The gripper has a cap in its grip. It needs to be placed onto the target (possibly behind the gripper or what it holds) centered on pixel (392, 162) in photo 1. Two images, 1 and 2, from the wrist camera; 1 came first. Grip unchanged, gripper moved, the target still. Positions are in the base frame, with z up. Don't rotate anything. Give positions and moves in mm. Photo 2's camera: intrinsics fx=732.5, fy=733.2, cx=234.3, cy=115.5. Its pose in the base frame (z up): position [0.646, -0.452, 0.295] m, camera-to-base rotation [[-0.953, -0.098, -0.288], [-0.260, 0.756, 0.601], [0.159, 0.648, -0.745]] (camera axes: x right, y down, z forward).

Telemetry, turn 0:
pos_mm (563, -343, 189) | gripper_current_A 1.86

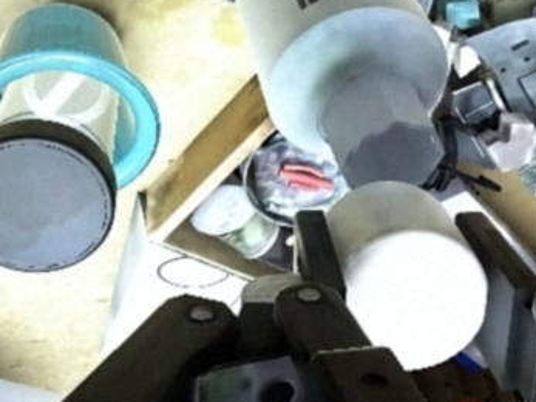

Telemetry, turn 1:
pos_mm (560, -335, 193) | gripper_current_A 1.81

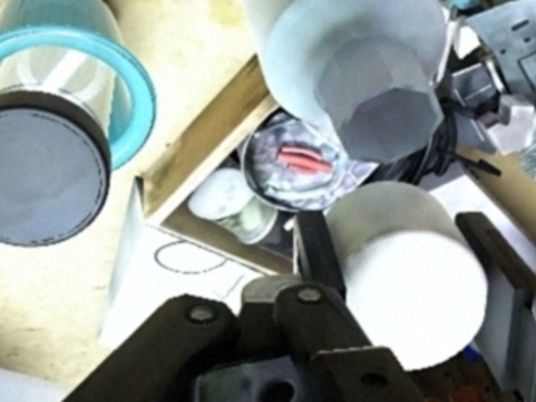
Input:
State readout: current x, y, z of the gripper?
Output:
(560, -335, 193)
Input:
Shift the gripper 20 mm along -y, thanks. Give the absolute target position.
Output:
(560, -355, 193)
